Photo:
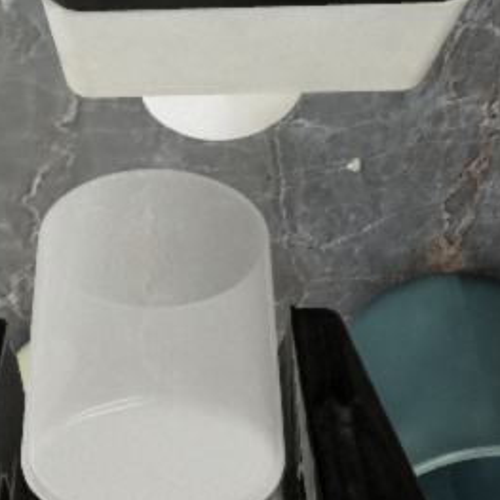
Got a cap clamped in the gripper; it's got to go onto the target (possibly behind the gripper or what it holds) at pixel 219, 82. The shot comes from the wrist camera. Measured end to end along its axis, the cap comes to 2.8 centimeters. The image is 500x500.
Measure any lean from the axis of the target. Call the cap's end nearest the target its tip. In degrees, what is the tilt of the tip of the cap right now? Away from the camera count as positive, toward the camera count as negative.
-8°
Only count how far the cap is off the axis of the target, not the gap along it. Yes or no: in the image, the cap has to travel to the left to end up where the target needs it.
No
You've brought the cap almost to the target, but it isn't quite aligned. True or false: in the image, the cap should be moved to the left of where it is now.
False
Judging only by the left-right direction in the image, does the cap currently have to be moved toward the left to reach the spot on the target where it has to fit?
No
